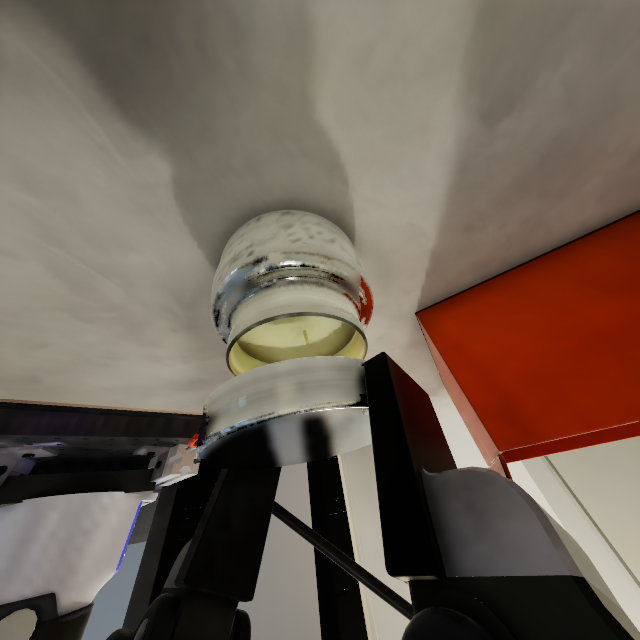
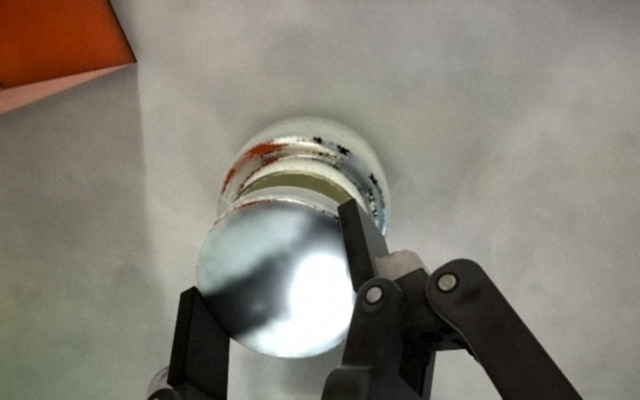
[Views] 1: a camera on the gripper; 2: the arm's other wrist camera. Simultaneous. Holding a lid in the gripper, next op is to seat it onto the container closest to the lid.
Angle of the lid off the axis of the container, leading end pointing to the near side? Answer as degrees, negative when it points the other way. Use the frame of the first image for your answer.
0
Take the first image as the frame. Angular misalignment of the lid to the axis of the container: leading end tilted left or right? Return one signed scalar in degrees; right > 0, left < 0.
-2
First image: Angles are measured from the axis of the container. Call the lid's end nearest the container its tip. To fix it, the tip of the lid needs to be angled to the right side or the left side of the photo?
It needs to be angled to the right side.
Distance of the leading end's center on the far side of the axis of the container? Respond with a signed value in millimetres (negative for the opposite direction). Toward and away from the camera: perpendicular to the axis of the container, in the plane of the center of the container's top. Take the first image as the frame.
-2.4
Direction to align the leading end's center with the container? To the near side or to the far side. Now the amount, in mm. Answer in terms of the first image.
2.4 mm to the far side
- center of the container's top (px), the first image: (300, 362)
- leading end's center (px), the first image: (303, 404)
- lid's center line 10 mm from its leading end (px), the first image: (307, 435)
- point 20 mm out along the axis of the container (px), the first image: (304, 410)
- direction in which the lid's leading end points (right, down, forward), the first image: [-0.17, -0.73, 0.66]
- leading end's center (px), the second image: (289, 266)
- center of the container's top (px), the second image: (295, 239)
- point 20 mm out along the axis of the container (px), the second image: (289, 262)
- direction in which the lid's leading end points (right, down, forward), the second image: [0.10, -0.33, 0.94]
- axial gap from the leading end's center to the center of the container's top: 18.9 mm
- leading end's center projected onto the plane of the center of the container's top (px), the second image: (295, 245)
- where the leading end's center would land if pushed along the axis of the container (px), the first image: (299, 359)
